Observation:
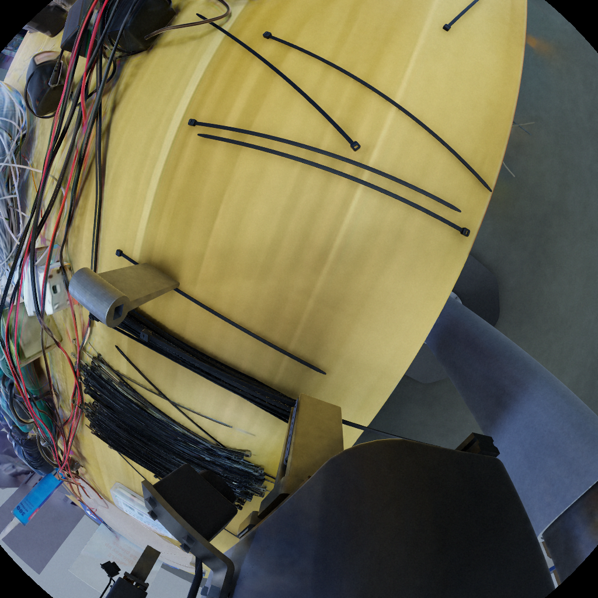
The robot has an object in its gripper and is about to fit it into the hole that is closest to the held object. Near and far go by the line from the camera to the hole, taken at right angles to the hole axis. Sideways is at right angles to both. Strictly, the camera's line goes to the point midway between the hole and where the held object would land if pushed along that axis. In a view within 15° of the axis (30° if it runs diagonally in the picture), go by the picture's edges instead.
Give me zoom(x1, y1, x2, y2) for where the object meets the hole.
zoom(100, 280, 200, 380)
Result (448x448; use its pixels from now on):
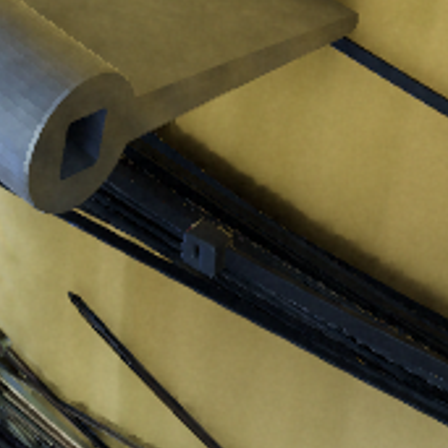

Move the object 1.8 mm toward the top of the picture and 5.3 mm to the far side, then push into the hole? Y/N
No. That move goes the wrong way. Tilt the object's tail end 5° toward the bottom of the picture, pivoting on its leading end. Turn it 5° clockwise, as seen from its tail end. Move the object 1.8 mm toward the top of the picture and 5.3 mm to the near side. Then slide it straight in.

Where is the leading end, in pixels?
[190, 238]

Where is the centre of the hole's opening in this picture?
[83, 144]

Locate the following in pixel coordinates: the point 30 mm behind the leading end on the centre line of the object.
[390, 346]

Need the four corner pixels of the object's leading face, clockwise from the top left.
[182, 229], [200, 215], [197, 247], [180, 261]

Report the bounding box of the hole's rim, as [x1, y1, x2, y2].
[58, 106, 107, 182]

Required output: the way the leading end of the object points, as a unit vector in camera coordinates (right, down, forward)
[-0.92, -0.40, -0.03]

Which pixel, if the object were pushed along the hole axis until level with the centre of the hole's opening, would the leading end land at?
[92, 168]
